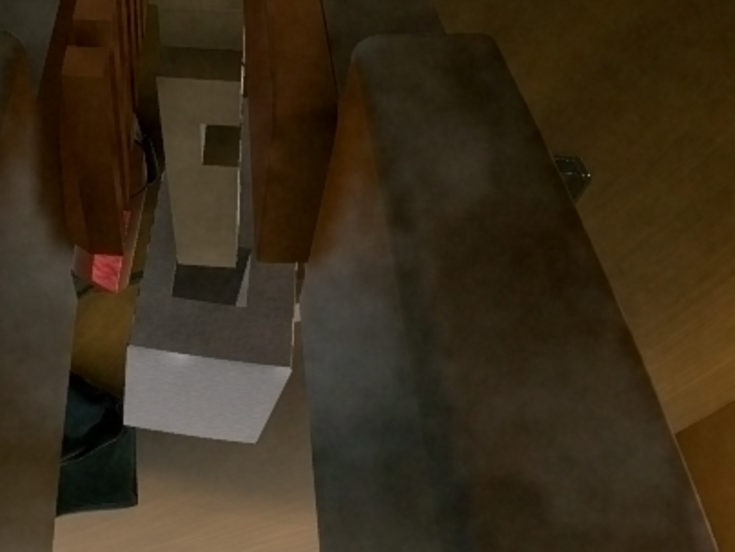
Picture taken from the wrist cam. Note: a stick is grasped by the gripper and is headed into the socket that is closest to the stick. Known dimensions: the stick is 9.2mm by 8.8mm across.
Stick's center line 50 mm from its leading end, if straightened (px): [253, 10]
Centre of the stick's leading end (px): [208, 241]
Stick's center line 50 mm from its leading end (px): [202, 51]
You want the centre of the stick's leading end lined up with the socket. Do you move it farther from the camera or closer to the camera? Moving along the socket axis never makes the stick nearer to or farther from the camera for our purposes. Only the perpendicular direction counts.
Farther
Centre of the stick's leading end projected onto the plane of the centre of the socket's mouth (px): [197, 299]
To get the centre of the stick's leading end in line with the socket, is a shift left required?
No
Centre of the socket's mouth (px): [211, 272]
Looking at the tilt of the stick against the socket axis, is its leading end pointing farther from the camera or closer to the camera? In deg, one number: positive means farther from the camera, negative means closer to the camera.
9
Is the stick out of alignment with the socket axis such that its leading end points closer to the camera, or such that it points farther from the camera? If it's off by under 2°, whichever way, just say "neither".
Farther
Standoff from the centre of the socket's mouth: 2.01 cm
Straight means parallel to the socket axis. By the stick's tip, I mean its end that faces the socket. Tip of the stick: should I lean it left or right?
Left.
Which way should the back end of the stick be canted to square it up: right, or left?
It should be canted right.
